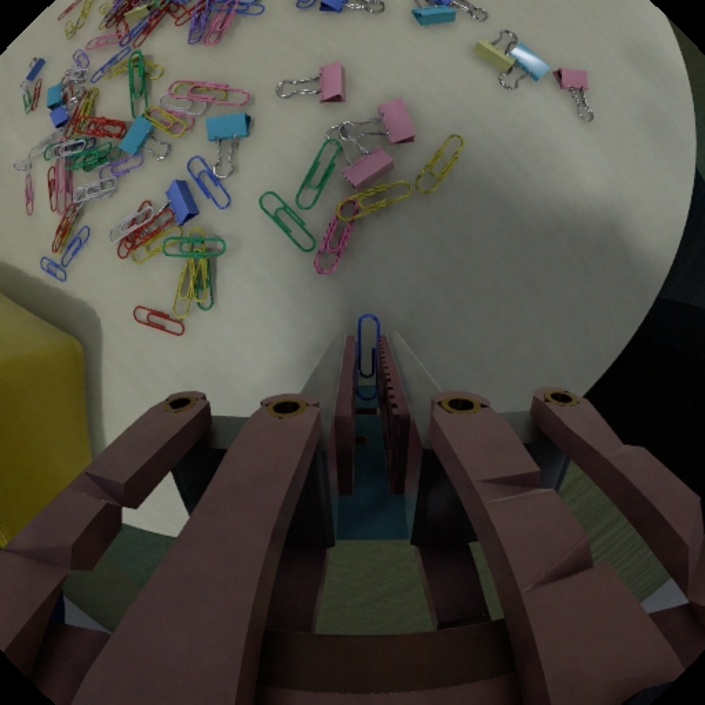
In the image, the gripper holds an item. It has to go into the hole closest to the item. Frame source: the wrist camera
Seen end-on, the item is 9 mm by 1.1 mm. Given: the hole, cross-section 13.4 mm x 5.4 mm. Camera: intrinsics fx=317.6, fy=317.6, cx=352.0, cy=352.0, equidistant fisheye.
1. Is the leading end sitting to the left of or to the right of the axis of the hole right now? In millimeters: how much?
right, 2 mm
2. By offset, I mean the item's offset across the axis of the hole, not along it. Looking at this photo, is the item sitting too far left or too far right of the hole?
It's sitting too far right.
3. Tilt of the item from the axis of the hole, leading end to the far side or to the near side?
far side
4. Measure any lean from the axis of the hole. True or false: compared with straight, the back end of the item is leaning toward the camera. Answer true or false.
true
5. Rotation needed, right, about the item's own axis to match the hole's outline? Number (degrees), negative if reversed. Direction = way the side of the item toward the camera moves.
7
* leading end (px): (366, 400)
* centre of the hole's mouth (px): (360, 411)
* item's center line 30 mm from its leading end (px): (366, 324)
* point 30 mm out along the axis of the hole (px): (360, 333)
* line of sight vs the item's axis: 56 degrees
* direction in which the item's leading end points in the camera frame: [0.02, 0.90, 0.44]
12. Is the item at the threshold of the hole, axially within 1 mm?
no
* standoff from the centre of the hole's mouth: 5 mm
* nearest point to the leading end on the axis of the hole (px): (360, 400)
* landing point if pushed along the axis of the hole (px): (366, 411)
